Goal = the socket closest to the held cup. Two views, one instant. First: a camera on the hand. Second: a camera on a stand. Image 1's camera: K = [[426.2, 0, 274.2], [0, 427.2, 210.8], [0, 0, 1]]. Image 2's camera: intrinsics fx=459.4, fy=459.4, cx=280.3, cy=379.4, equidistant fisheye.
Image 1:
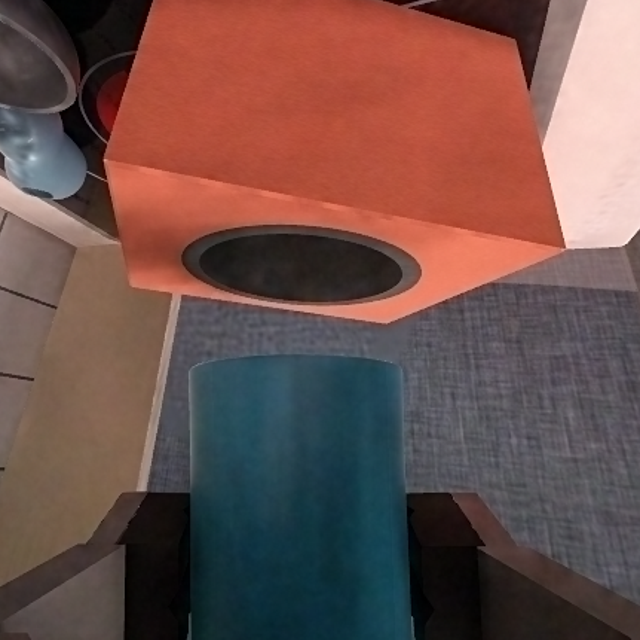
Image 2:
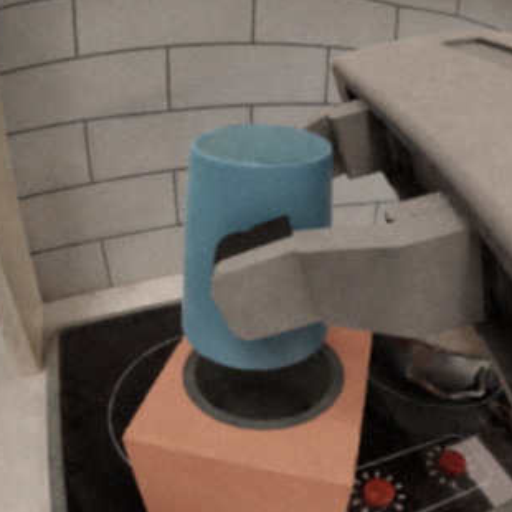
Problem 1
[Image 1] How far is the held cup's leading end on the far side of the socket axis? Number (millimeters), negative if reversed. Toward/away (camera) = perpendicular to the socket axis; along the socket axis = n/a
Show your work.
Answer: Image 1: leading end at x=294, y=371, socket at x=298, y=274
Image 2: leading end at x=255, y=318, socket at x=263, y=369
Let g be the gap along the axis, d the offset away from image 1's camera, and s the offset to the right in image 1
s ≈ 0.3 mm
In image 1 it looks 19.6 mm out along the axis: 0.95 g + 0.32 d = 19.6
In image 2 it looks -2.5 mm across the axis (right is positive): -1.0 d + 0.04 s = -2.5
Solving: g = 19.8 mm, d = 2.5 mm
So: 2.5
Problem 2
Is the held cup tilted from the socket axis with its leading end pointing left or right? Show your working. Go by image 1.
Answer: Leading end at x=294, y=371
30 mm back along its center line: x=298, y=557
If it were straight, that would be at x=284, y=556
The difference has a component of 14.7 px right
At about 5.84 px/mm, that's 14.7 / 5.84 = 2.5 mm
Its tail end leans asin(2.5 / 30) = 5° that way, so its leading end points left
So: Left
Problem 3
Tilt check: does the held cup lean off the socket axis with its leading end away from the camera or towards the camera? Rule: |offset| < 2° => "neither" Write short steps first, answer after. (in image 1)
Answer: If it were straight, the held cup would be seen about 84° from end-on
It's seen about 83° from end-on
Its tail end leans 84 - 83 = 1° towards the camera, so its leading end points away from the camera
So: neither
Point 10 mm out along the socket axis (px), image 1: x=296, y=320
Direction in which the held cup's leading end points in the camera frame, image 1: [0.00, -0.88, 0.47]
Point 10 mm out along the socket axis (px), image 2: x=263, y=344
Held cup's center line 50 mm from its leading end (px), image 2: x=261, y=150
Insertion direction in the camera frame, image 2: [-0.04, 0.74, 0.67]
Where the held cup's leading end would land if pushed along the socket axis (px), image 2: x=255, y=370
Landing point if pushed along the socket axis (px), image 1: x=299, y=278
